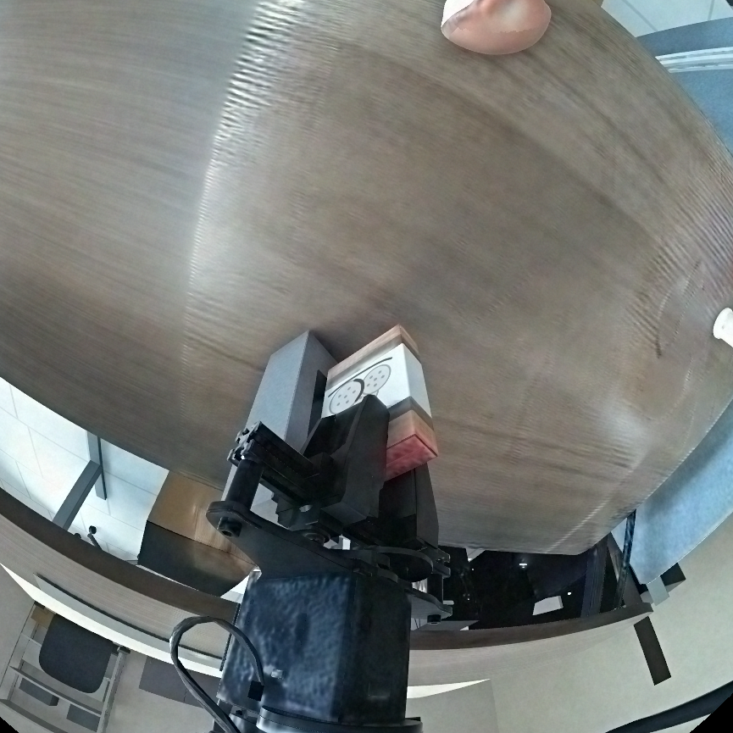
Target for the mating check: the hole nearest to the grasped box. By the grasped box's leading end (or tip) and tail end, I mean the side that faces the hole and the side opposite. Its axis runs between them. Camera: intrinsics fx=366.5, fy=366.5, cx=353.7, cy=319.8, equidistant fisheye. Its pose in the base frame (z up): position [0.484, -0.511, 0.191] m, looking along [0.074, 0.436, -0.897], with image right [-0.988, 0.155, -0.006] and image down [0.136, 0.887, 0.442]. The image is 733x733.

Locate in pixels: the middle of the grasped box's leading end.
(331, 427)

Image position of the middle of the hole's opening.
(322, 426)

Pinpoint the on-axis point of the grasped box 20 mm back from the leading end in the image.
(366, 407)

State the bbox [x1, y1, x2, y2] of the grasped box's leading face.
[310, 368, 346, 502]

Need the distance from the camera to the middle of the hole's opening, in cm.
17.3 cm

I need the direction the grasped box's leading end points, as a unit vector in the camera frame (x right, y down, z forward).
[-0.78, 0.54, 0.32]

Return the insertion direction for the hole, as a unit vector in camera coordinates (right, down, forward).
[-0.81, 0.52, 0.26]

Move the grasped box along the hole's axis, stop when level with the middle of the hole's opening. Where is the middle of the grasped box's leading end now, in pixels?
(324, 430)

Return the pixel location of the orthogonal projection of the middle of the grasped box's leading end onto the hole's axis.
(328, 422)

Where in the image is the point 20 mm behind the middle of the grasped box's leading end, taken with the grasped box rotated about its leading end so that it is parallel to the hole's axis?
(367, 407)

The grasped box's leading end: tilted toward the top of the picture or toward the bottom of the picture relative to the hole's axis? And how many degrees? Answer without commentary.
1° down

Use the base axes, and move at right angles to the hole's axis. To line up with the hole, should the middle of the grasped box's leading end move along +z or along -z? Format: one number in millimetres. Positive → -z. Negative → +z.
1.1

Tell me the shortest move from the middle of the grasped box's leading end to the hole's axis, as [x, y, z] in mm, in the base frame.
[1.1, -2.1, -1.1]

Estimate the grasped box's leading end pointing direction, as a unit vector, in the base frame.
[0.86, 0.50, -0.04]

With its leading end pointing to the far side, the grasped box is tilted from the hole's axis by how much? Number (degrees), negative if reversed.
4

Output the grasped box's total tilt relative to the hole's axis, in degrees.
4
